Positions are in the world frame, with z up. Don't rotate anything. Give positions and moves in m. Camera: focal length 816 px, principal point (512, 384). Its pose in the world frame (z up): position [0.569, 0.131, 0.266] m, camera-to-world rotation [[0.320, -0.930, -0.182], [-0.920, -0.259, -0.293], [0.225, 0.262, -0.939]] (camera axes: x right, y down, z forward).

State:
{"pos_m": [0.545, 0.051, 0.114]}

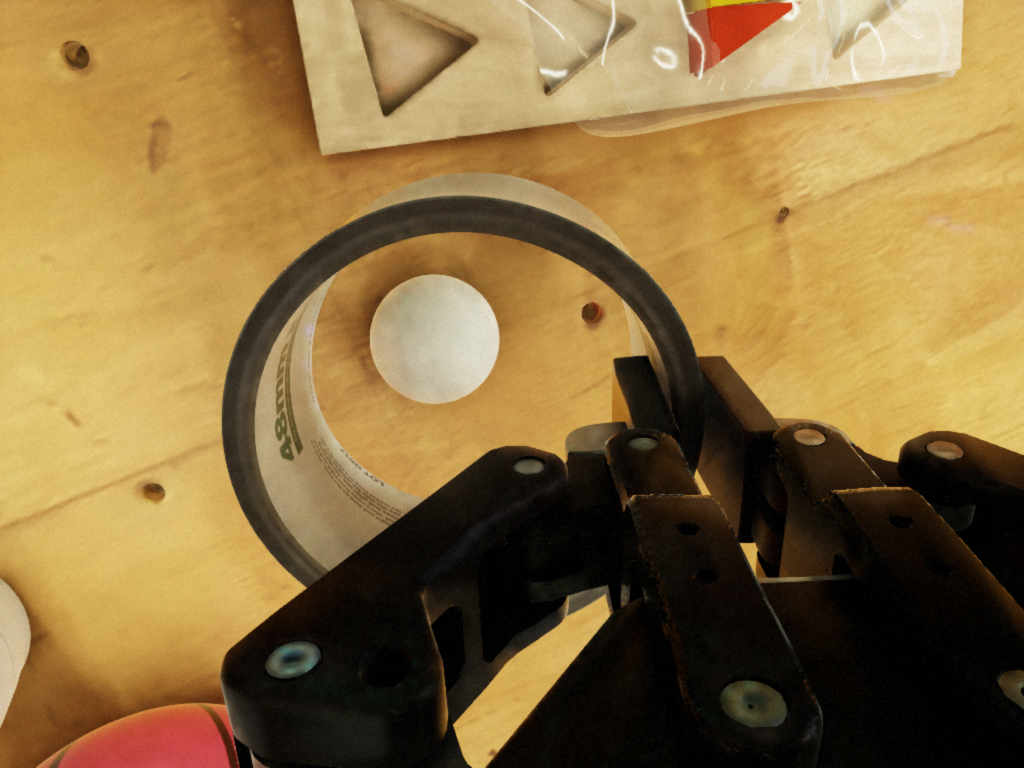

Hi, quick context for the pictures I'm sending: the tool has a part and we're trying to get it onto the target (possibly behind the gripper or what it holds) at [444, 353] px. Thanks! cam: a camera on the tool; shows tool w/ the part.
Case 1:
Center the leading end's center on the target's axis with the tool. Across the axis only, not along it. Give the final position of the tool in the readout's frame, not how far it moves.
[0.538, 0.050, 0.114]
